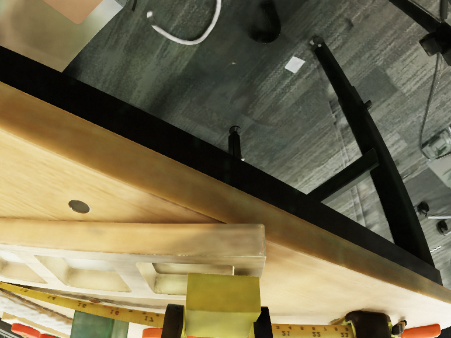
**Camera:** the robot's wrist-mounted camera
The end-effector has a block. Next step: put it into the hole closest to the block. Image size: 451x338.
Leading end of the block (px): (219, 292)
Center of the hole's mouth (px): (188, 281)
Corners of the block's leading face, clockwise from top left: (187, 271), (259, 275), (245, 308), (186, 305)
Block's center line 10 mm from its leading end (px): (219, 313)
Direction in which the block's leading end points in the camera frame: [0.01, -0.70, 0.71]
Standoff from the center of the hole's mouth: 4.6 mm
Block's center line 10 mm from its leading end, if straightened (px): (219, 314)
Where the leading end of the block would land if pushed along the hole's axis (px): (220, 282)
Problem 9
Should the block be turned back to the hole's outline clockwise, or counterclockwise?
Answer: counterclockwise
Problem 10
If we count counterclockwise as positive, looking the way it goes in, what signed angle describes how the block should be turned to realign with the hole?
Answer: 7°
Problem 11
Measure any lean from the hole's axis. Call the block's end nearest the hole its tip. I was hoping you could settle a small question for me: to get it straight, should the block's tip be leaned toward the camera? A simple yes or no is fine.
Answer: Yes
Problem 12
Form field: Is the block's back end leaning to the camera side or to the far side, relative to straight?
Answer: The back end leans 7° to the camera side.
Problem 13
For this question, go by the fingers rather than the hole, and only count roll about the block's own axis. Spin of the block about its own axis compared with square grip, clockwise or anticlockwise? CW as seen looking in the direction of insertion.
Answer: Clockwise
